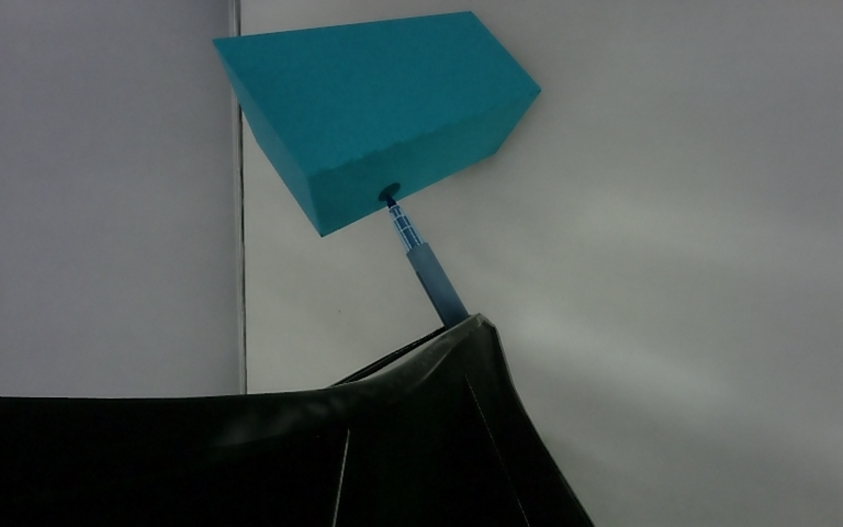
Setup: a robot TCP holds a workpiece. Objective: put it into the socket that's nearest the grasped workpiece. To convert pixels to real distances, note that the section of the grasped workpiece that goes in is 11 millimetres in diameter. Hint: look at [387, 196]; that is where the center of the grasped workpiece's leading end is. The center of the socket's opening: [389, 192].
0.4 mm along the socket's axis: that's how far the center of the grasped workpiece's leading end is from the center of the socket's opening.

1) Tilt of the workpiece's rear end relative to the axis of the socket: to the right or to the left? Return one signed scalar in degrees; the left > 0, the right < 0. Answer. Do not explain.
7
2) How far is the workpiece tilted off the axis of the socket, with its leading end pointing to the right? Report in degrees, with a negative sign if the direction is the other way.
7
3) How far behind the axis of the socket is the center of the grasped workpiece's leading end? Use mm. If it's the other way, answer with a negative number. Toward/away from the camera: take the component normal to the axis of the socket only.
0.7
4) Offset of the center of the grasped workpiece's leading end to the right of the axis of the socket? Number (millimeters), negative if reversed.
-1.8
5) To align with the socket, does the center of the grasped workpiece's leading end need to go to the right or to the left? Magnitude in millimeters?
1.8 mm right
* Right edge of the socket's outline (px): [400, 184]
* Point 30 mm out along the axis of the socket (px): [429, 247]
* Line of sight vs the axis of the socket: 66°
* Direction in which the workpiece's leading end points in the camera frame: [-0.49, -0.87, 0.11]
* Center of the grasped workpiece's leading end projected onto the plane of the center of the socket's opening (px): [386, 195]
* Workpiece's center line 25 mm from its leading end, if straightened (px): [420, 241]
